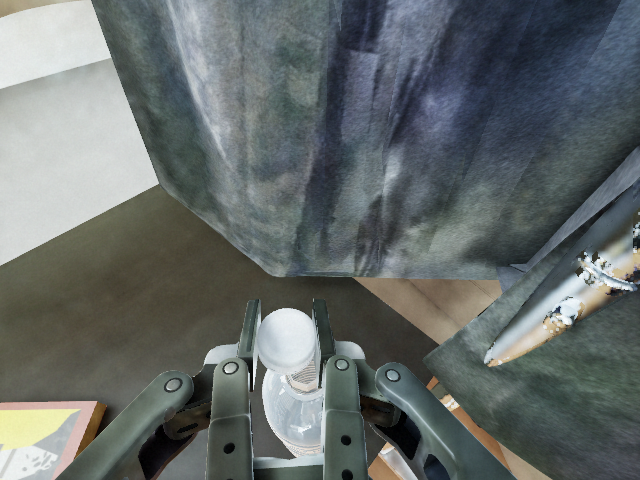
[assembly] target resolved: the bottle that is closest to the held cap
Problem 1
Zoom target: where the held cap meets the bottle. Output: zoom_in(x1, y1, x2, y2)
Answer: zoom_in(230, 300, 360, 430)
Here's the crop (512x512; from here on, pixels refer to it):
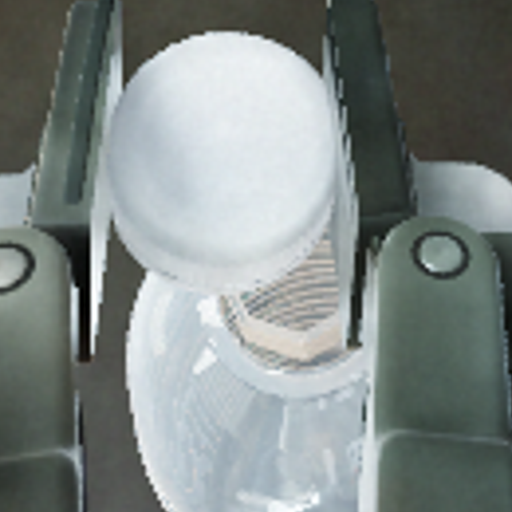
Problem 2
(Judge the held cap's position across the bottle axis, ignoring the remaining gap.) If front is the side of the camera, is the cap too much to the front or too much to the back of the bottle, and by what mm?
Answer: Too much to the back, 2.8 mm.
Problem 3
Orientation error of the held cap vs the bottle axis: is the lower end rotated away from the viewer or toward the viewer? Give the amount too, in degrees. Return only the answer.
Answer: 2.4° away
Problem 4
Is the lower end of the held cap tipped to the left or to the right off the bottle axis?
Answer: Left
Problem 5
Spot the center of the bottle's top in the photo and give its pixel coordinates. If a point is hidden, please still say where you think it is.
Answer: (296, 257)
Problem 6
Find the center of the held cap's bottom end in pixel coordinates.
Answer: (223, 175)
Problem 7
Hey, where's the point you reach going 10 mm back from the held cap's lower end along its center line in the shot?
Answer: (226, 145)
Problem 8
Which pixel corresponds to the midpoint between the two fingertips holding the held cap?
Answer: (225, 53)
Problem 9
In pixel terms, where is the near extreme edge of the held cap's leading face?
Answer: (247, 292)
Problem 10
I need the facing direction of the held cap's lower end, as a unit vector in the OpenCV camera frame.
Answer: [-0.11, 0.63, 0.77]
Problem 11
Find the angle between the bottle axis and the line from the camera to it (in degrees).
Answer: 17.7
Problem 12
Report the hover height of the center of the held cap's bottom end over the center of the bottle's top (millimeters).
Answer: 29.3
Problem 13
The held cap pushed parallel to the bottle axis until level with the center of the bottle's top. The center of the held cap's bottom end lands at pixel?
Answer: (244, 251)
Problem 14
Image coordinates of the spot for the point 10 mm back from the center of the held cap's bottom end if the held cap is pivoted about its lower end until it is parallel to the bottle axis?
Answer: (214, 144)
